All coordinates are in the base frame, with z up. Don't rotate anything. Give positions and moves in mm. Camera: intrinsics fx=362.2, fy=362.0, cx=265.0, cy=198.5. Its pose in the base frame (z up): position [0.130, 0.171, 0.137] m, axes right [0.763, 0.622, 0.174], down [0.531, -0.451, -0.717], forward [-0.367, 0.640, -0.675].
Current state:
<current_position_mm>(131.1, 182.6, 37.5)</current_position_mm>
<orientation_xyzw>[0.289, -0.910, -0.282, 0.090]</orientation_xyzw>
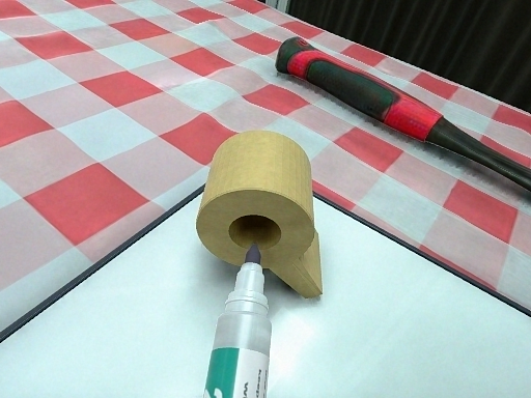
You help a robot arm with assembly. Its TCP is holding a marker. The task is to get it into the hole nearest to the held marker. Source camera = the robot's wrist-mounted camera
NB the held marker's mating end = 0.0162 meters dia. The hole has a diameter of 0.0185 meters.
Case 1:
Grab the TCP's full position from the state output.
(131.1, 182.6, 37.5)
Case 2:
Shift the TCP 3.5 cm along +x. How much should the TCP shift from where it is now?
(35.0, 0.0, 0.0)
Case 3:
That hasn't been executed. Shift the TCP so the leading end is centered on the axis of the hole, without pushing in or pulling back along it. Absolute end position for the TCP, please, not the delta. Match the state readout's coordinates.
(130.8, 182.4, 37.6)
